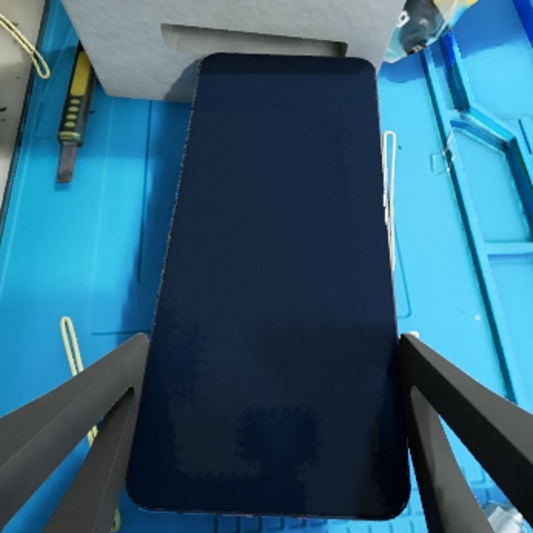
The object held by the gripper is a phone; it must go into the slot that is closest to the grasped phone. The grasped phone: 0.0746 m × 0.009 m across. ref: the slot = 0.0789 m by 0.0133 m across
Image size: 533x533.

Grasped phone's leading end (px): (288, 61)
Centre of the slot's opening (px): (255, 46)
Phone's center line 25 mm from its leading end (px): (286, 105)
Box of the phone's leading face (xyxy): [210, 50, 364, 71]
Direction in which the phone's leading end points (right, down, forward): [0.04, -0.91, 0.41]
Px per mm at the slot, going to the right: 2.3
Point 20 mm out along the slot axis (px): (252, 82)
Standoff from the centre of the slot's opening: 0.5 cm
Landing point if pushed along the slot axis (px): (288, 53)
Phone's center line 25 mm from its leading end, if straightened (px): (286, 107)
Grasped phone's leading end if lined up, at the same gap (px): (254, 54)
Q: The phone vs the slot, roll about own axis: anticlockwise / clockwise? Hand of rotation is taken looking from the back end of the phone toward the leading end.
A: Anticlockwise
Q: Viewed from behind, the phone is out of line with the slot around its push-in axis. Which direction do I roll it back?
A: Clockwise
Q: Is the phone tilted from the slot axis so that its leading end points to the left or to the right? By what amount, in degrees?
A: 0.1° right
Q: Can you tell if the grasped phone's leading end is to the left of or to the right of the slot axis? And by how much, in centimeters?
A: 1.5 cm right
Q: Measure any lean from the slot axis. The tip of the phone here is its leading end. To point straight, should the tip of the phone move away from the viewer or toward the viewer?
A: toward
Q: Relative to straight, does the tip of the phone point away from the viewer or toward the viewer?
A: away
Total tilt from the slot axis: 2.6°
